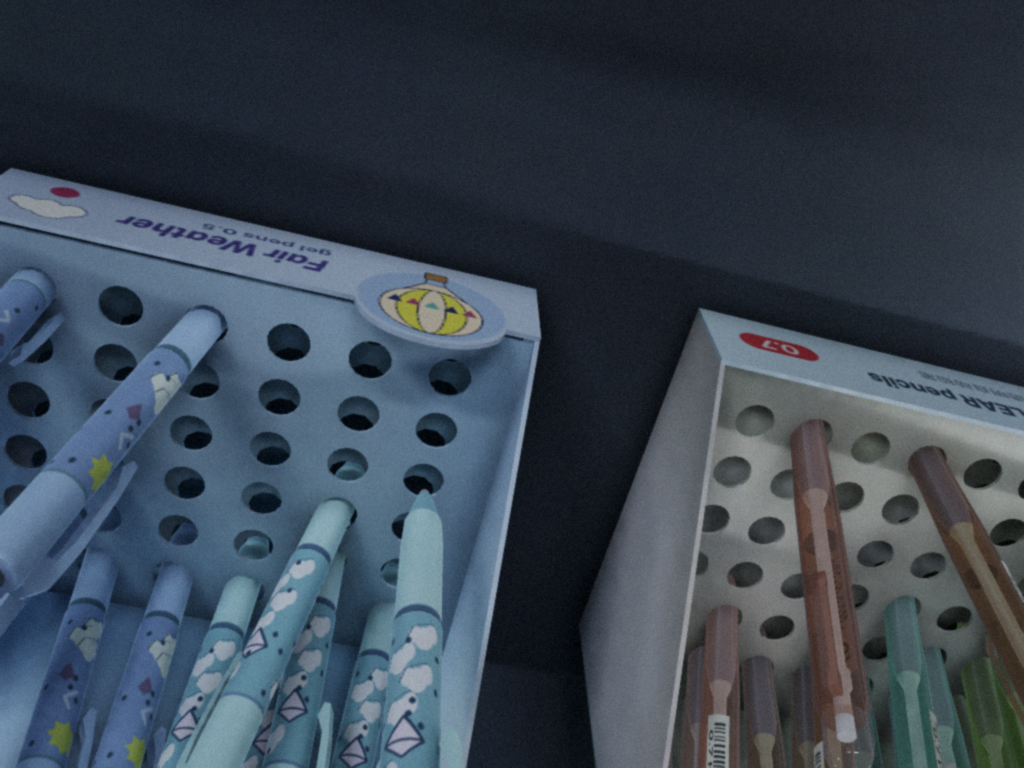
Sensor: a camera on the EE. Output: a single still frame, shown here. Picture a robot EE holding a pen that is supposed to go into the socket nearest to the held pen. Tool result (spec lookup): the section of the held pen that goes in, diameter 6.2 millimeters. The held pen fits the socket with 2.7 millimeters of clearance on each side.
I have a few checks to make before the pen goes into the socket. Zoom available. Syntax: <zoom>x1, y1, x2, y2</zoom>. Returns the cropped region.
<zoom>310, 310, 550, 550</zoom>
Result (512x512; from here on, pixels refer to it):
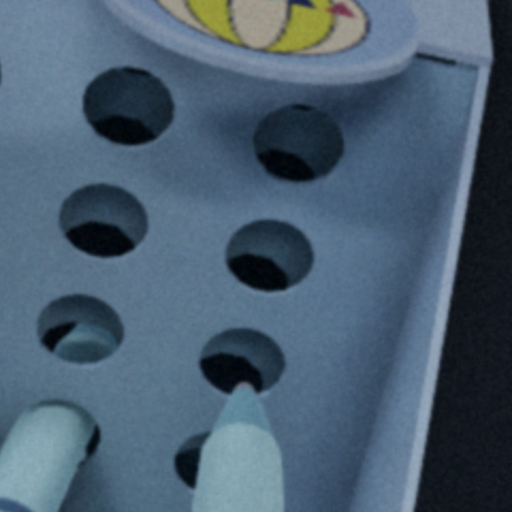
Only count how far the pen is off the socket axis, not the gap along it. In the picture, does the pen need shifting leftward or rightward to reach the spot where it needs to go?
It needs shifting rightward.
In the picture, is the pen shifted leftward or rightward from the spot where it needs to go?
It's shifted leftward.
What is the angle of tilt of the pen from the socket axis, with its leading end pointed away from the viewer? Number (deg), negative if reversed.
-1
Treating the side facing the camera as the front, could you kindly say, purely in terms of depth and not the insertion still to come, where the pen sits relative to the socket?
Behind it
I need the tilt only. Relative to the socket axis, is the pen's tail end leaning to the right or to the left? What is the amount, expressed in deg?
0 deg
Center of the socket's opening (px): (269, 257)
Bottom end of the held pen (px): (244, 389)
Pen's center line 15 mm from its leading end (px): (240, 462)
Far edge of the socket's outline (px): (267, 295)
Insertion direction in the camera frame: [-0.04, -0.47, 0.88]
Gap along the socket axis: 25 mm
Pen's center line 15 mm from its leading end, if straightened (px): (239, 461)
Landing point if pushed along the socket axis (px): (251, 282)
